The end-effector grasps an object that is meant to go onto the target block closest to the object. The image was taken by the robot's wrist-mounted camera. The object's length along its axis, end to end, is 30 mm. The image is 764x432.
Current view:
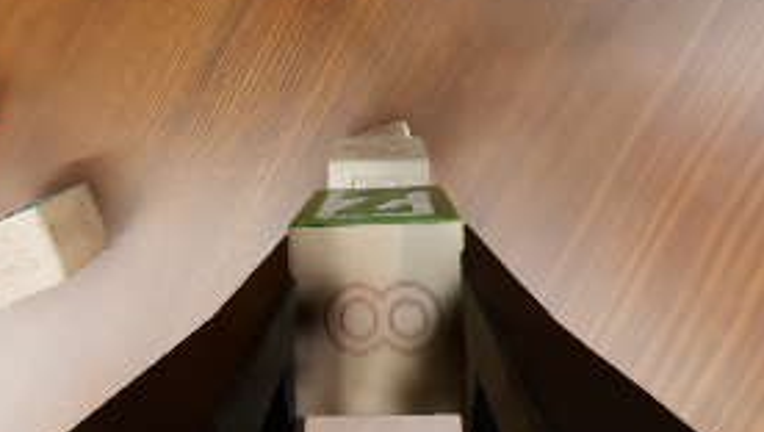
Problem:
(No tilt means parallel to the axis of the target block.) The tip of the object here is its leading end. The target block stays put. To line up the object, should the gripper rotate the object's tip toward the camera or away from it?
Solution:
Rotate the tip 8° toward the camera.

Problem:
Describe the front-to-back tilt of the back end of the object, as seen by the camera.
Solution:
Leaning toward the camera
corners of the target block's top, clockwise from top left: (326, 160), (431, 159), (433, 258), (328, 259)

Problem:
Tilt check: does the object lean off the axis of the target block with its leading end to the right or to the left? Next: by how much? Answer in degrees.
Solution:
right, 1°

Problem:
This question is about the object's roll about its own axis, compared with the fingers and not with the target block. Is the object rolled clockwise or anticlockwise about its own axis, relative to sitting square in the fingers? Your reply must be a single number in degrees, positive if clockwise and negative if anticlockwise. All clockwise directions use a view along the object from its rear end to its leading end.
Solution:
-2
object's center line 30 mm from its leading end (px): (378, 316)
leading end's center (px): (381, 253)
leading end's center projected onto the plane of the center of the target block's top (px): (381, 209)
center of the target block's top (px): (379, 209)
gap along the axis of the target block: 2.6 cm
